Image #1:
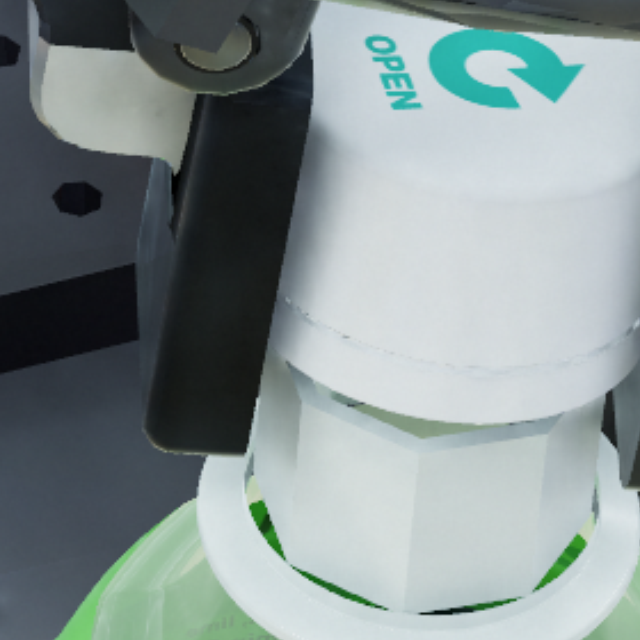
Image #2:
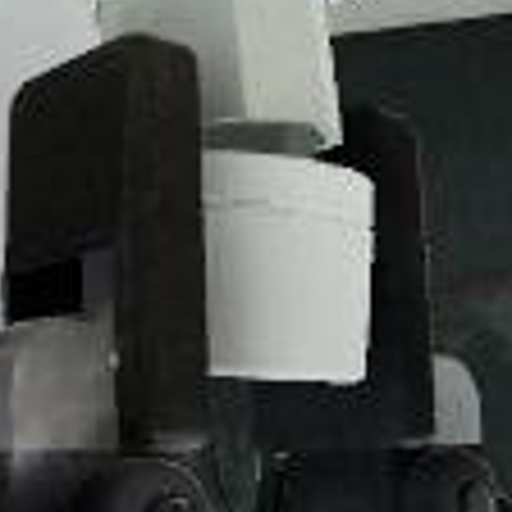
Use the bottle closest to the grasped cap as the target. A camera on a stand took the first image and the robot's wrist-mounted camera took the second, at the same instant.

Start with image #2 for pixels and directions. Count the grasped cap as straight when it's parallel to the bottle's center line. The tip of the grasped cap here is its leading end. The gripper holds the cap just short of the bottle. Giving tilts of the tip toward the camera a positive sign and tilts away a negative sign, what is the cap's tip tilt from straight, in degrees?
+2°
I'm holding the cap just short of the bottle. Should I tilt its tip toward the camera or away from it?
Away from the camera.
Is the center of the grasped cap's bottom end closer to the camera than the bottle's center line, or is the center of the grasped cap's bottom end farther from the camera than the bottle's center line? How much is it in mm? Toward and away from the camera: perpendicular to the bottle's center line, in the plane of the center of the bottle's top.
0 mm
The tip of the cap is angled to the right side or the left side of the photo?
It is angled to the right side.
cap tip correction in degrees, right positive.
-8
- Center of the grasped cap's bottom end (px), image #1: [442, 301]
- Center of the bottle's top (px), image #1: [439, 332]
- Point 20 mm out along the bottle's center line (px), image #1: [459, 128]
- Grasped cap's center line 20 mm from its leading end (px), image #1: [480, 73]
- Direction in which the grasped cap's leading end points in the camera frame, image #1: [-0.11, 0.80, 0.59]
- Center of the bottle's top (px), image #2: [227, 149]
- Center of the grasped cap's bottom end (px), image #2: [228, 176]
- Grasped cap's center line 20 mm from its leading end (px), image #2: [217, 368]
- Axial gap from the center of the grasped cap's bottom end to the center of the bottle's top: 3 mm
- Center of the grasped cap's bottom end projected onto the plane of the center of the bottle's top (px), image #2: [225, 149]
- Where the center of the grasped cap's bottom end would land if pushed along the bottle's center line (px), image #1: [439, 330]
